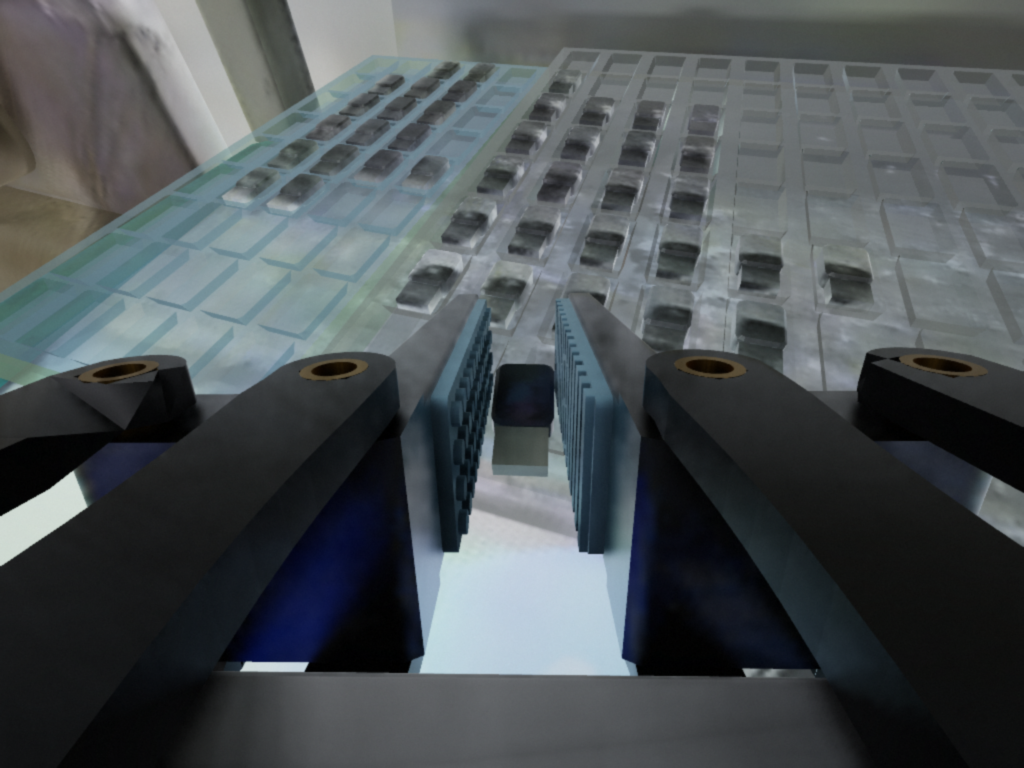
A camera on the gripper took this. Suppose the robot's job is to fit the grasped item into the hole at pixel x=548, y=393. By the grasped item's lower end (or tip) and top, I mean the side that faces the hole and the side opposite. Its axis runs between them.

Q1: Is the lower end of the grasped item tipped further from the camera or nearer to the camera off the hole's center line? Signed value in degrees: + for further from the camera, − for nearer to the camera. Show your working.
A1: If it were straight, the grasped item would be seen about 35° from end-on
It's seen about 36° from end-on
Its top leans 36 - 35 = 1° further from the camera, so its lower end points nearer to the camera
=> -1
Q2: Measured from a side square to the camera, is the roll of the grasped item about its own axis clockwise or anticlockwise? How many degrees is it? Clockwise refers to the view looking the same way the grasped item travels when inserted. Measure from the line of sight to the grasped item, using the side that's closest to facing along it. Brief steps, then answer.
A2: Across its lower end, its midline runs from x=493, y=424 to x=553, y=426
Square to the camera, that would run from x=493, y=426 to x=553, y=424
So it's rolled about 4° clockwise
=> clockwise, 4°
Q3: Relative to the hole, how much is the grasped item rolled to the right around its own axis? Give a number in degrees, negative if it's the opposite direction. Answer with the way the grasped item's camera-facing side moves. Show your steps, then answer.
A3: Across its lower end, its midline runs from x=493, y=424 to x=553, y=426
Matched to the hole, that would run from x=495, y=418 to x=552, y=432
So it's rolled about 15° to the right
=> 15
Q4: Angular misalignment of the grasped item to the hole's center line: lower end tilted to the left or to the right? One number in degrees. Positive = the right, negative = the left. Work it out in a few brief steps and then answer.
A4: Lower end at x=523, y=425
10 mm back along its center line: x=522, y=399
If it were straight, that would be at x=522, y=399
The difference has a component of 0.3 px to the right
At about 4.45 px/mm, that's 0.3 / 4.45 = 0.1 mm
Its top leans asin(0.1 / 10) = 1° that way, so its lower end points to the left
=> -1
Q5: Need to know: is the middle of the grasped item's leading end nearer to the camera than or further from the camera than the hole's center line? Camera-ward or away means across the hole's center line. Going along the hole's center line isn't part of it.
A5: nearer
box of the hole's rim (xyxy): [495, 344, 596, 453]
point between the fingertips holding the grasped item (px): x=523, y=347
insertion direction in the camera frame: [0.05, 0.64, 0.77]
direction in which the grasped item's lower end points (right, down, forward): [0.04, 0.65, 0.76]
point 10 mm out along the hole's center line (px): x=549, y=369
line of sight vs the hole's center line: 39°
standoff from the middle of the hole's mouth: 9.9 mm
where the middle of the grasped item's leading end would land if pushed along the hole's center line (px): x=524, y=447
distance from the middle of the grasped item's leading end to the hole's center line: 19.0 mm
